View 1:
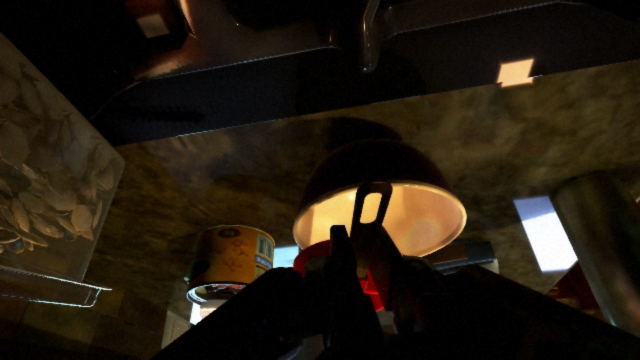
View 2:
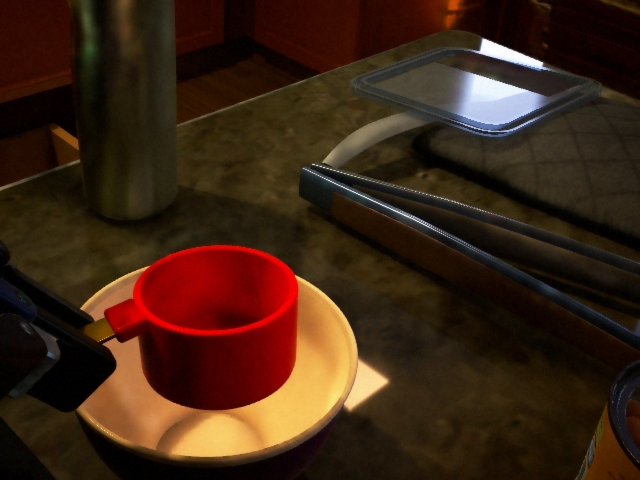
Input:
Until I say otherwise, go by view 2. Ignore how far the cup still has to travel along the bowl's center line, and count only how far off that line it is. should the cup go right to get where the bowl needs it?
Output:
no

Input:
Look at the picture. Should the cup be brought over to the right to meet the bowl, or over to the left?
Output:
left

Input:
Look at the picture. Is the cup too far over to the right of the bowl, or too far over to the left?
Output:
right

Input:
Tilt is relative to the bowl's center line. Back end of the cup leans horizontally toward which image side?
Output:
Left

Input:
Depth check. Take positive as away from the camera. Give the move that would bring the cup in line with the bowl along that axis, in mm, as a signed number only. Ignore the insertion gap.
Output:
+32.4

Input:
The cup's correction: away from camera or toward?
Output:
Away from the camera.

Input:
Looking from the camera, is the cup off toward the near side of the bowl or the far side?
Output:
Near side

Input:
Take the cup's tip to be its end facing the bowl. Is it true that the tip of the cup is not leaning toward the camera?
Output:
No

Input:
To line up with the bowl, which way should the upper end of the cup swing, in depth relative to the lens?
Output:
Toward the lens

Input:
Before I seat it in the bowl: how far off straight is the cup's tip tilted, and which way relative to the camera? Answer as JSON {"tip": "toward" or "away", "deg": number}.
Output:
{"tip": "toward", "deg": 6.0}
